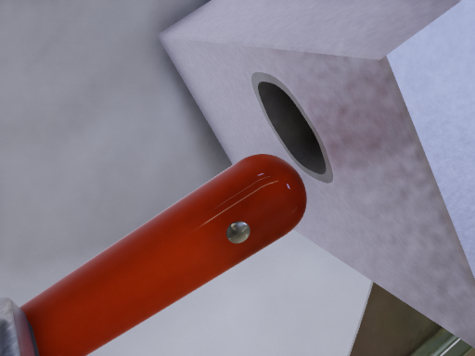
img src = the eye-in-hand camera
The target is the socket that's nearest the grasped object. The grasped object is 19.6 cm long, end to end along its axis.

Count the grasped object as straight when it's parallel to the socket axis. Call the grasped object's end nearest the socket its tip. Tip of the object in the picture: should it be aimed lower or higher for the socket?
higher

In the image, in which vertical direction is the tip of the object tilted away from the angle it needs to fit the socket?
Down

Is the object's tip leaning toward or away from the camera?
It's leaning toward the camera.

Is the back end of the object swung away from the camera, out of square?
Yes
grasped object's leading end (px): (299, 175)
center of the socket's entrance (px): (291, 128)
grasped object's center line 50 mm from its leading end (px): (92, 304)
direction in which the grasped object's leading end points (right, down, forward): [0.85, -0.53, 0.01]
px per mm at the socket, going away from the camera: 1.6
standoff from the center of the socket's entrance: 5 mm
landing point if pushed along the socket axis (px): (318, 160)
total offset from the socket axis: 9 mm
